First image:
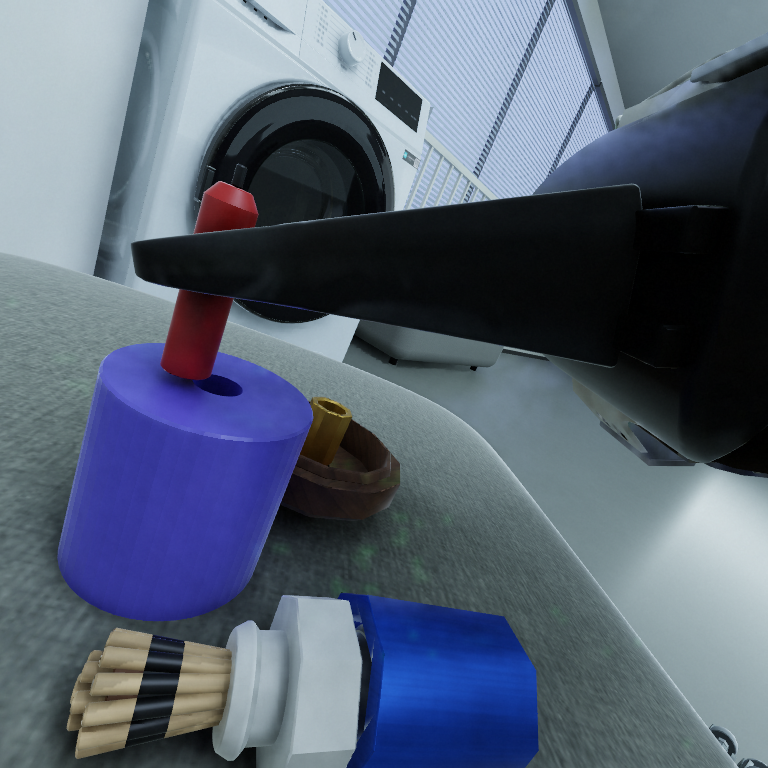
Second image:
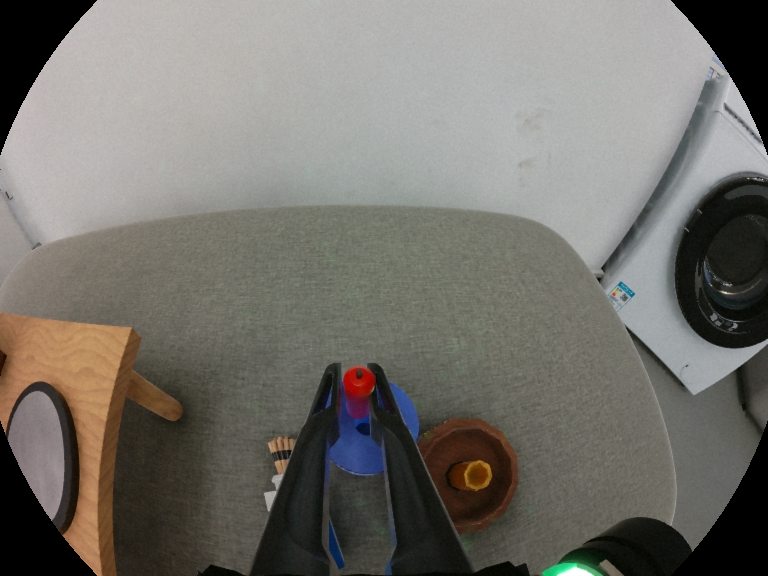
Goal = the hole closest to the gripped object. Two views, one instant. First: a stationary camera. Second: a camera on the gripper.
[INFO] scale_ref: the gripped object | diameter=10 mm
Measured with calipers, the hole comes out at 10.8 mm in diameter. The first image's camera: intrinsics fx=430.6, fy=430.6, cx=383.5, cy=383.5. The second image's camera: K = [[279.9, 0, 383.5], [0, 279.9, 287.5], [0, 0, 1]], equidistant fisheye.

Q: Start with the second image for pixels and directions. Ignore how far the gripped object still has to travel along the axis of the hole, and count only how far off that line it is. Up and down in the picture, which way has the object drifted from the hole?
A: Up

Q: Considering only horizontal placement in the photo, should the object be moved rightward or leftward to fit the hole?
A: It should be moved rightward.

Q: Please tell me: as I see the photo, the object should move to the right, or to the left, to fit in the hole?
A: To the right

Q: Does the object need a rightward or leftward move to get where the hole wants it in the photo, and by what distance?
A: Rightward, 4.1 mm
